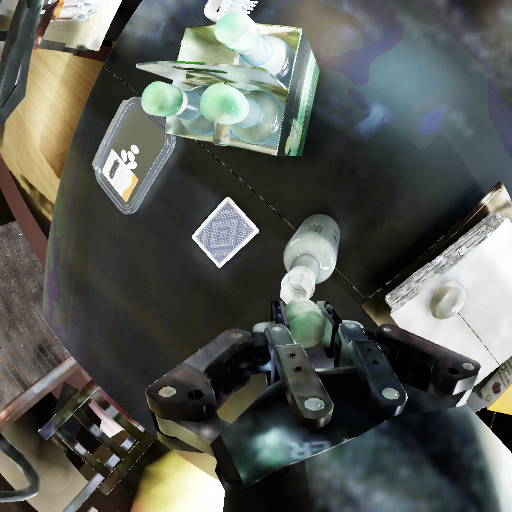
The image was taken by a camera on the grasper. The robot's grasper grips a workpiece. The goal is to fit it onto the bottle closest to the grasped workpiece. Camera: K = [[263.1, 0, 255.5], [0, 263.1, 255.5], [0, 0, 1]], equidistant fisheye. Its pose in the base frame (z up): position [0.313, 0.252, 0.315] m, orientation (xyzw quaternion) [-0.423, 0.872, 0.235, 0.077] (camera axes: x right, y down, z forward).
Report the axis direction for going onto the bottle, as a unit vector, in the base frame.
[0.00, 0.00, -1.00]
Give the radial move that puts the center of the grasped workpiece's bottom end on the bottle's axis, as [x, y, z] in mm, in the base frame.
[10.6, -0.3, 0.0]
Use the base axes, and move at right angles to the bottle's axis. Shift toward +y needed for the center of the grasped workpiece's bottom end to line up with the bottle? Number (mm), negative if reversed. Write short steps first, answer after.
Move to the right ≈ -8.6 mm, along [-0.83, -0.56, 0.00]
Move away from the viewer ≈ -6.2 mm, along [-0.56, 0.83, 0.00]
y: -8.6 × -0.56 + -6.2 × 0.83 = -0.3 mm
=> -0.3
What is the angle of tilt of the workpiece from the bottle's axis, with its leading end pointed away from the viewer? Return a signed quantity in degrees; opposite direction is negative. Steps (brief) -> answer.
Leading end at (300, 316)
20 mm back along its center line: (306, 330)
If it were straight, that would be at (293, 334)
The difference has a component of 6.3 px toward the viewer
At about 1.36 px/mm, that's 6.3 / 1.36 = 4.6 mm
Its tail end leans asin(4.6 / 20) = 13° that way, so its leading end points away from the viewer
=> +13
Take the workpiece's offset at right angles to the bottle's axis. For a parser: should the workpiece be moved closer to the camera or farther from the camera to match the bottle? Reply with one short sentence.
It should be moved closer to the camera.
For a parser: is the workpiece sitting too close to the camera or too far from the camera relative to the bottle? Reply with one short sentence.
It is too far from the camera.
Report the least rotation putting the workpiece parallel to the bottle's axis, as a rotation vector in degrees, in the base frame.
[-21, 7, 0]
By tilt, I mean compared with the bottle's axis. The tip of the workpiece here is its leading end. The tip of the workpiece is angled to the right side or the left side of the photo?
It is angled to the left side.
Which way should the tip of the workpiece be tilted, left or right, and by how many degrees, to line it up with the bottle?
Right, 18 degrees
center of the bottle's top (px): (294, 294)
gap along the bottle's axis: 12.4 mm
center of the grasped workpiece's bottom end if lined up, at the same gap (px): (290, 303)
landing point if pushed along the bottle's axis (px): (303, 306)
